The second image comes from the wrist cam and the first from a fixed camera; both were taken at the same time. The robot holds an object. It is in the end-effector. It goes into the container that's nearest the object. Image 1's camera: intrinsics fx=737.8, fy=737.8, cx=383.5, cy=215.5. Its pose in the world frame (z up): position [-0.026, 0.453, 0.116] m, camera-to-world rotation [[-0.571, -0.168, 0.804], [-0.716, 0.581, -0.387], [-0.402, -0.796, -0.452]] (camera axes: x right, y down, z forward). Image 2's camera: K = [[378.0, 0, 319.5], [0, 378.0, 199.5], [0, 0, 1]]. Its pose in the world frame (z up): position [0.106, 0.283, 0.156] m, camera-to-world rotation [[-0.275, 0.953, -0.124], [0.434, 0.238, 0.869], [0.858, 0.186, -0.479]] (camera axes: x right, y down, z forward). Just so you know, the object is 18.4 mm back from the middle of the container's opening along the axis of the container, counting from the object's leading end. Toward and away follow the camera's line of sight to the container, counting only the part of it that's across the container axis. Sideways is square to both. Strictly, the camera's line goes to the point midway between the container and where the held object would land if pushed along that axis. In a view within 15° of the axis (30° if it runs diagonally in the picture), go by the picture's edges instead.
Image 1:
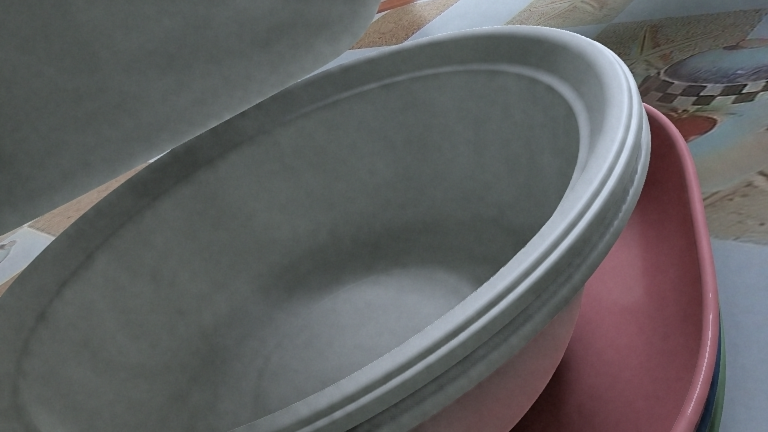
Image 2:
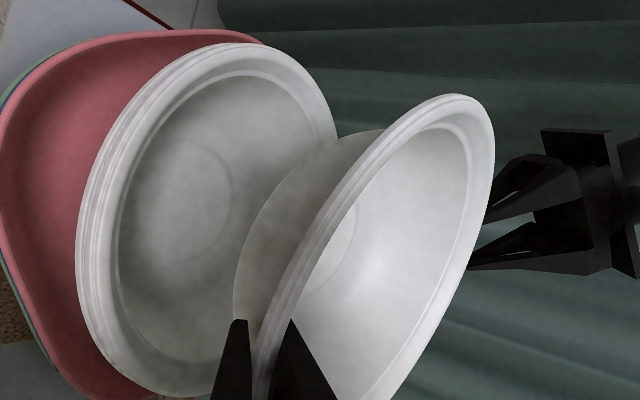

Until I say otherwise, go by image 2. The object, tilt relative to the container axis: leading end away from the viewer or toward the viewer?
away

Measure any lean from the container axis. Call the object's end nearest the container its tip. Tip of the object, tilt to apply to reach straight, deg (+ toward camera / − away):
5.0°

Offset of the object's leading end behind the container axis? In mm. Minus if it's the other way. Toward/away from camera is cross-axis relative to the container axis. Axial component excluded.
12
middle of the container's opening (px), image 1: [276, 190]
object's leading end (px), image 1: [172, 145]
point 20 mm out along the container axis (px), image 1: [225, 101]
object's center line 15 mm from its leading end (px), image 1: [127, 69]
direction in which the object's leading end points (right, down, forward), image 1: [0.45, 0.86, 0.24]
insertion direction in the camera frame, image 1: [0.40, 0.80, 0.45]
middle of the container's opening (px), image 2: [263, 224]
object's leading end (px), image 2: [314, 242]
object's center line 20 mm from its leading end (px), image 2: [352, 264]
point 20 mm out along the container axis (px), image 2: [304, 235]
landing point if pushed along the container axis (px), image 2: [278, 232]
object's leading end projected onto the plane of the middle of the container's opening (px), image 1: [223, 226]

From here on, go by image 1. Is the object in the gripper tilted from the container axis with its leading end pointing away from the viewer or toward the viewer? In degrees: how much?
13.1° toward

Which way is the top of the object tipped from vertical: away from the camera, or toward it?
away
